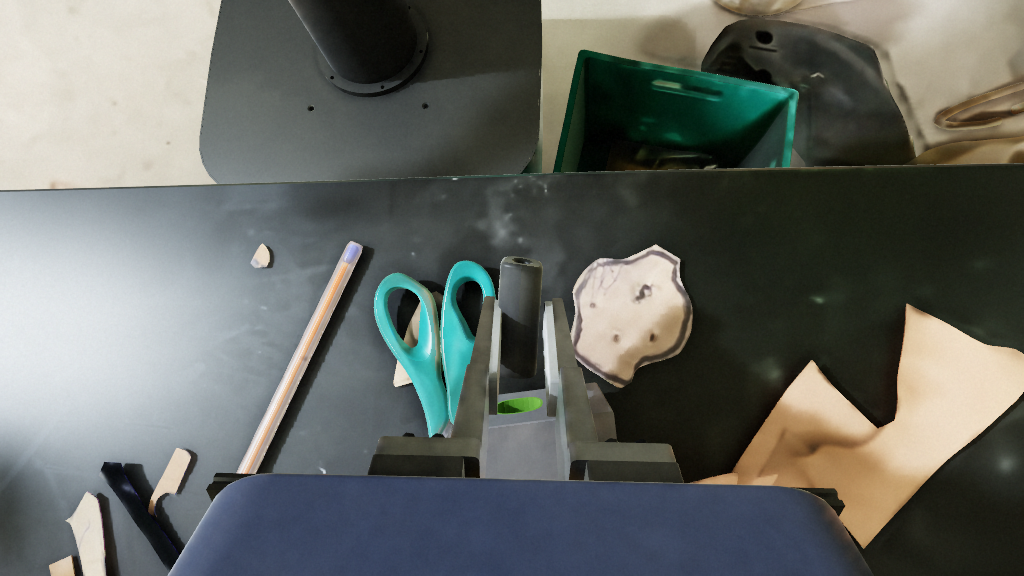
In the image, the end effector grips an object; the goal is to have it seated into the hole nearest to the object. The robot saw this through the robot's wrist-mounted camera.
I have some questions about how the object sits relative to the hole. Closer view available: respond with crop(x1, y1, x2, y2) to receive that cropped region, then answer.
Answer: crop(380, 210, 610, 440)
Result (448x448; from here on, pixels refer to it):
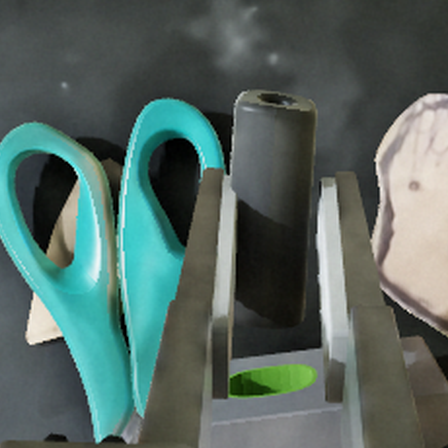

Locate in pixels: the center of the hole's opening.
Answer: (269, 380)

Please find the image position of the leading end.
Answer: (262, 311)

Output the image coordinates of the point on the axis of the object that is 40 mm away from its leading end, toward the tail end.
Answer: (275, 141)

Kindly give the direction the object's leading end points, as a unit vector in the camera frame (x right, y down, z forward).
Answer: [-0.07, 0.94, 0.33]

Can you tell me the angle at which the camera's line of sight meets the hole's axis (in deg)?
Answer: 71°

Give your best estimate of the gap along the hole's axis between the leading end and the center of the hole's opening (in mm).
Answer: 17.8 mm

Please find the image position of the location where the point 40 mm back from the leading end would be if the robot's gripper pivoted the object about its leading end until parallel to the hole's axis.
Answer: (238, 133)

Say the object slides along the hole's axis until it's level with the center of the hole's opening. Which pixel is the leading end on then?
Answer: (272, 388)

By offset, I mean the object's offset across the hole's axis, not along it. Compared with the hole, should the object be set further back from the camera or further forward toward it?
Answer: Further back

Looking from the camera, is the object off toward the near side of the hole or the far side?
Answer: Near side

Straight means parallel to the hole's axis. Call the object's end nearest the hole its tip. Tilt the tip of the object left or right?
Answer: Right

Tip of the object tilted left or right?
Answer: Left

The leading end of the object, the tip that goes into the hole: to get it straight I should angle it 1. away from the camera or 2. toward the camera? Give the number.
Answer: 2
